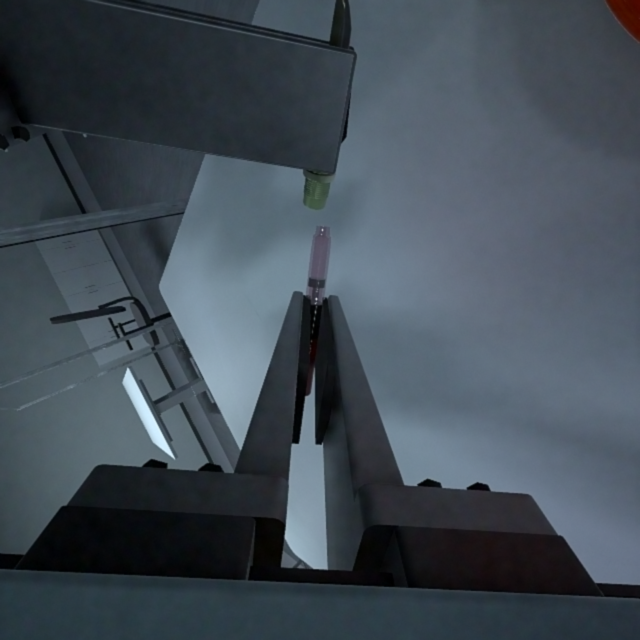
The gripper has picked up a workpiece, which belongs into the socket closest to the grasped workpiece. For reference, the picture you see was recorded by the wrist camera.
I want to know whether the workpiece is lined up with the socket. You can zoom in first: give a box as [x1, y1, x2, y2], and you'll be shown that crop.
[260, 180, 390, 310]
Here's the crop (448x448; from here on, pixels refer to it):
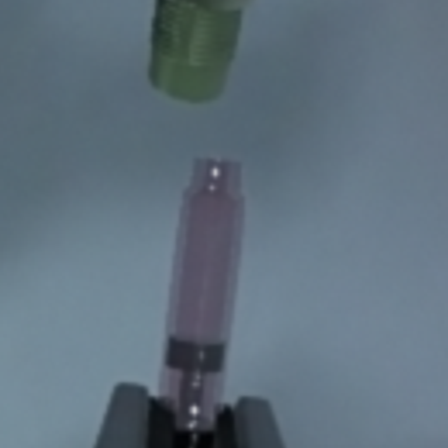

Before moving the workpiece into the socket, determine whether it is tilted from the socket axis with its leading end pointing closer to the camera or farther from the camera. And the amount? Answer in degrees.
26 degrees farther

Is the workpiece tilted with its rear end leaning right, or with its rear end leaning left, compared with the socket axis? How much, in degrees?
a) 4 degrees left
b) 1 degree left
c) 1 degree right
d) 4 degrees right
d

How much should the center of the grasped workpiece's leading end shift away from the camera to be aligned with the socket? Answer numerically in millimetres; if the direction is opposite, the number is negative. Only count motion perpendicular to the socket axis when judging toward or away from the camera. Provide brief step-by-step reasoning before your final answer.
Leading end at [219, 159], socket at [186, 85]
Gap along the axis ≈ 5.6 mm
Pushed straight in, it lands at [228, 110]
Its miss has a component of 16.5 px closer to the camera
Scale that way ≈ 4.09 px/mm
Offset = 16.5 / 4.09 = 4.0 mm
Answer: 4.0

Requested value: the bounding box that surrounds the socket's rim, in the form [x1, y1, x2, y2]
[153, 70, 219, 100]

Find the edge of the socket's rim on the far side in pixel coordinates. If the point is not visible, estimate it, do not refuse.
[189, 71]

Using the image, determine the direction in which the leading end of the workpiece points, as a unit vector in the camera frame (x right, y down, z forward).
[0.12, -0.95, -0.29]

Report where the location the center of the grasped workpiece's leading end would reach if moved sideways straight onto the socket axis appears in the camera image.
[178, 133]
